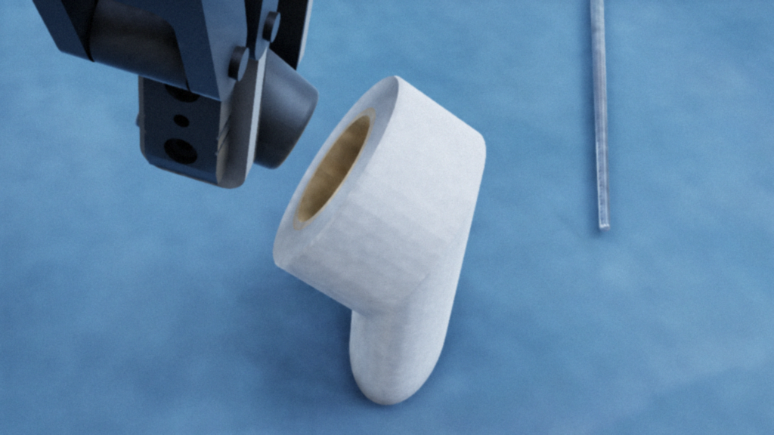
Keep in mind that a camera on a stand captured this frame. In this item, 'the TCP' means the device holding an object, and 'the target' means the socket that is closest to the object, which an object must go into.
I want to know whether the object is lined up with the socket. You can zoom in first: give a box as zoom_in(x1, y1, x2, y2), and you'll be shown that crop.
zoom_in(200, 40, 430, 270)
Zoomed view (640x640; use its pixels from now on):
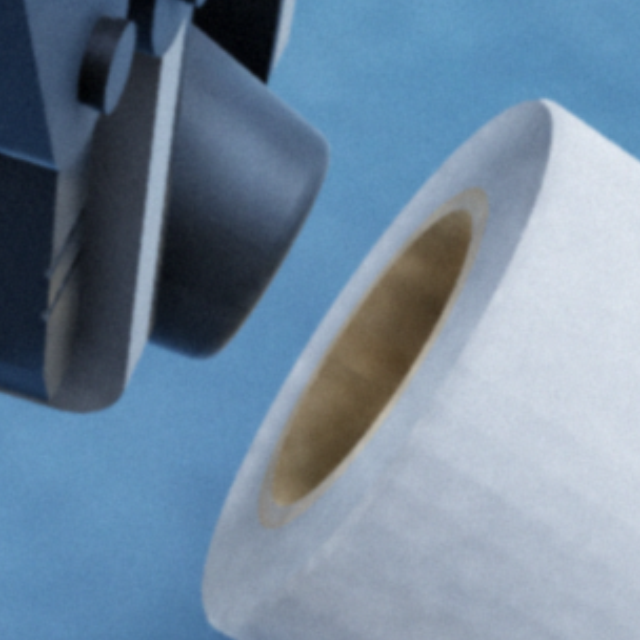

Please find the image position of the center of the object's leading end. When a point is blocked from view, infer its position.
(271, 255)

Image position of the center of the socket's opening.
(369, 356)

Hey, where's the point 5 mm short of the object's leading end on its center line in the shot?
(217, 223)

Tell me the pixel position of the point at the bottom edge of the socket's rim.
(275, 502)

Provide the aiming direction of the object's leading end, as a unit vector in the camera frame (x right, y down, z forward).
[0.84, 0.48, 0.25]

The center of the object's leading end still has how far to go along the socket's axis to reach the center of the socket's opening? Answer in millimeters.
10.6 mm

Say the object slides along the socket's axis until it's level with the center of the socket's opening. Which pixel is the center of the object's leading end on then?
(381, 326)

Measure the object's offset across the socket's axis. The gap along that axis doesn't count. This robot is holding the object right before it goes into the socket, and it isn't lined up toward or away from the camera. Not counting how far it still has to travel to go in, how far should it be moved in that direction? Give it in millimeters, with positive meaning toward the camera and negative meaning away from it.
+2.6 mm

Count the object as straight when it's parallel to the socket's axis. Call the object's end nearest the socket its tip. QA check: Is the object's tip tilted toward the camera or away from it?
The tip is tilted 3° toward the camera.

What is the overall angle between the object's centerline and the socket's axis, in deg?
4°
